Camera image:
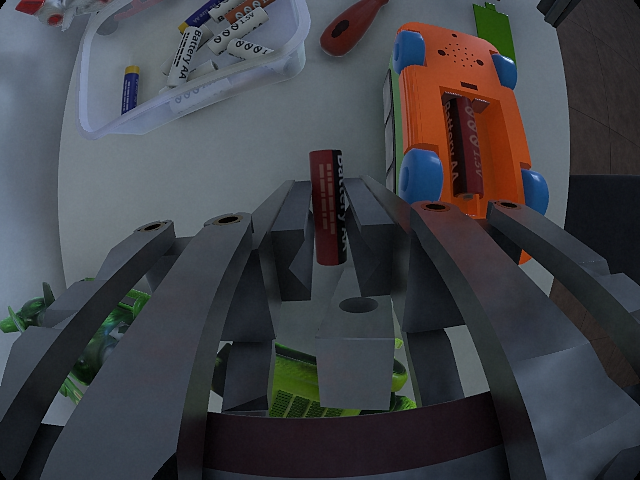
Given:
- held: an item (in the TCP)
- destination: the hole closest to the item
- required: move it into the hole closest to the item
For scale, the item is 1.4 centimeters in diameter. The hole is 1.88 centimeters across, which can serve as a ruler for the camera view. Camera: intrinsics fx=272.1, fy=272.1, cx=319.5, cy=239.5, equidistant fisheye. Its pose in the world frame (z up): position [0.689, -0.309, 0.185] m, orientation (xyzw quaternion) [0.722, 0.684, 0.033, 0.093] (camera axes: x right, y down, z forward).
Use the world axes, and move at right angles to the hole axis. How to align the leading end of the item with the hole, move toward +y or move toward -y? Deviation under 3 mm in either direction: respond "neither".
+y

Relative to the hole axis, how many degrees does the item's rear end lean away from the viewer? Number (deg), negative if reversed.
-4

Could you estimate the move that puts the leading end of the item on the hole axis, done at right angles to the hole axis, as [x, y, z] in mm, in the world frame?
[0.0, 11.7, 0.0]

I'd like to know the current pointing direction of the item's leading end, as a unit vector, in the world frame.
[1.00, 0.00, -0.07]

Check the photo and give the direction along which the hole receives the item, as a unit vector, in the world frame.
[1.00, 0.00, 0.00]
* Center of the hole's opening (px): x=358, y=304
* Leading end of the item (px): x=332, y=263
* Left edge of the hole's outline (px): x=338, y=305
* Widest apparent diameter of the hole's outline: 40 px
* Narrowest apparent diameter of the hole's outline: 16 px
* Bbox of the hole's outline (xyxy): [338, 297, 378, 313]
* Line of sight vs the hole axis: 66°
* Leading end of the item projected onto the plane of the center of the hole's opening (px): x=334, y=305
